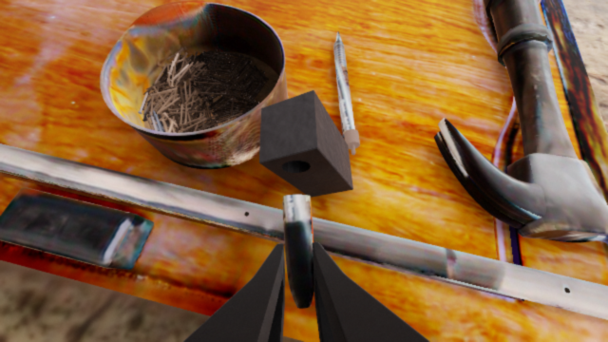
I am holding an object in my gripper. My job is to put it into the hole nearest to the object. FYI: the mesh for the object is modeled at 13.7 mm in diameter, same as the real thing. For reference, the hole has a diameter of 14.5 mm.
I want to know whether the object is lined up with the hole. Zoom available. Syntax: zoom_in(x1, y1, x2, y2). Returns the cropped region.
zoom_in(230, 110, 440, 320)
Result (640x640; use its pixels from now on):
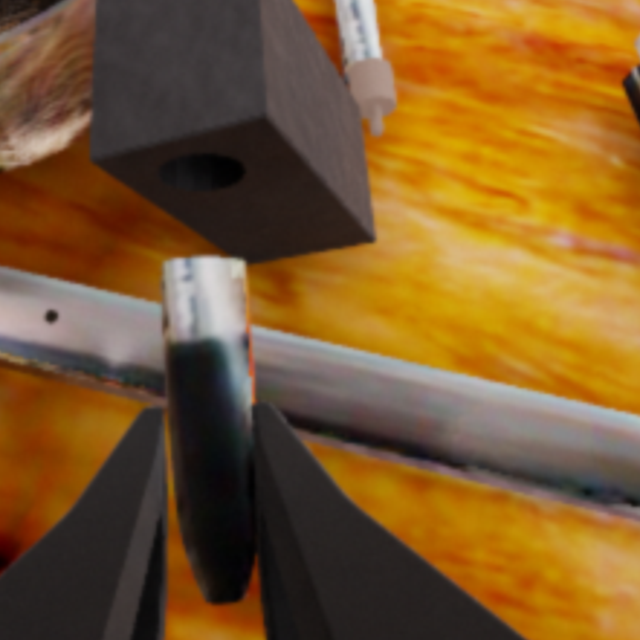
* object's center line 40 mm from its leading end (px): (216, 535)
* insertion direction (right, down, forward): [-0.04, -0.91, 0.41]
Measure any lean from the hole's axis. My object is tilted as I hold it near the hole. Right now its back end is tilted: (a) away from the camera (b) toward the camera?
a
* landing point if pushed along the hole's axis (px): (201, 179)
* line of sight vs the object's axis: 82 deg
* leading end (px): (203, 261)
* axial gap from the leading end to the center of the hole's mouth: 14.3 mm
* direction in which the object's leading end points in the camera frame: [-0.05, -0.97, 0.24]
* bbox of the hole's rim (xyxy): [157, 153, 245, 191]
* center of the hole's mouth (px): (201, 173)
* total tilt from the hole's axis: 11 deg
